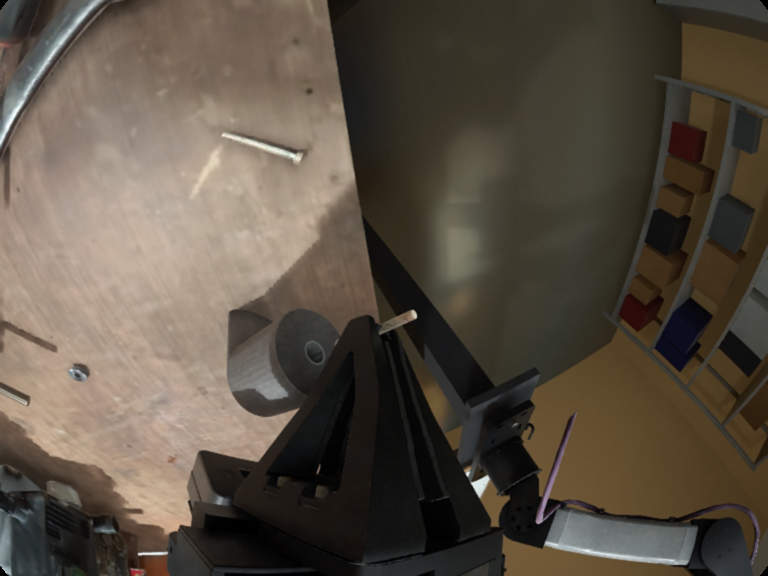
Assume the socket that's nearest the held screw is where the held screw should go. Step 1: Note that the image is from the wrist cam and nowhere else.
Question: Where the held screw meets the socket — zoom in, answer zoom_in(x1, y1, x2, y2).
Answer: zoom_in(280, 310, 380, 410)
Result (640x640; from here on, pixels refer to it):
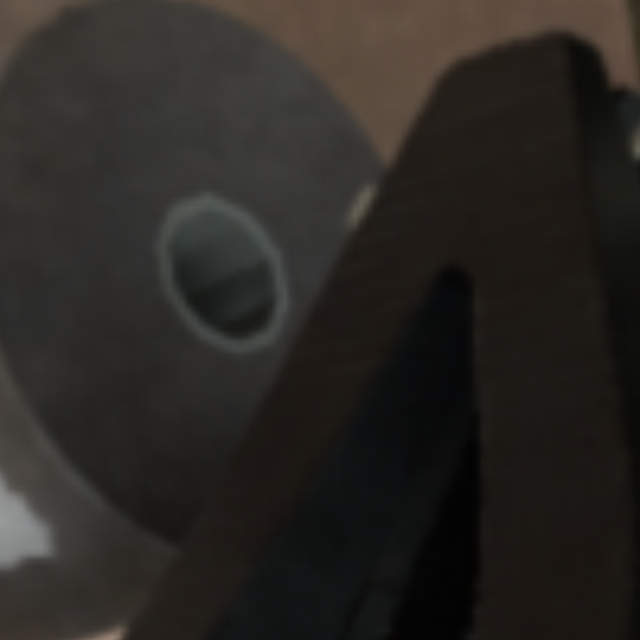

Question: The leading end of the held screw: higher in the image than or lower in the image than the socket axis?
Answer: lower

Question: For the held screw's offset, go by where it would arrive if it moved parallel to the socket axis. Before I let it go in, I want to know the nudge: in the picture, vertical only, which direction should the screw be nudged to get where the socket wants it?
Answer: Up

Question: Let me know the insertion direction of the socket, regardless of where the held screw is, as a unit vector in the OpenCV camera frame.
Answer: [-0.76, 0.43, 0.49]

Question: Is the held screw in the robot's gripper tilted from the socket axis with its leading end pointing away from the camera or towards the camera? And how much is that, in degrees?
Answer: 7° away

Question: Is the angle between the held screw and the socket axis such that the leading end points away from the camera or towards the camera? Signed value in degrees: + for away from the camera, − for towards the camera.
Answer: 7

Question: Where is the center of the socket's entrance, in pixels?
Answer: (224, 273)

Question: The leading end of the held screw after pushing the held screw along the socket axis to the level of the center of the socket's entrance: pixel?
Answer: (223, 313)

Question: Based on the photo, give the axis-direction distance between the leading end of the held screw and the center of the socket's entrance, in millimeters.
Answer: 17

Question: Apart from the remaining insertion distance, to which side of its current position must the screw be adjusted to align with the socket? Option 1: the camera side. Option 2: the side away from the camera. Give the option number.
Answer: 2

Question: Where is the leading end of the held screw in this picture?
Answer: (387, 236)
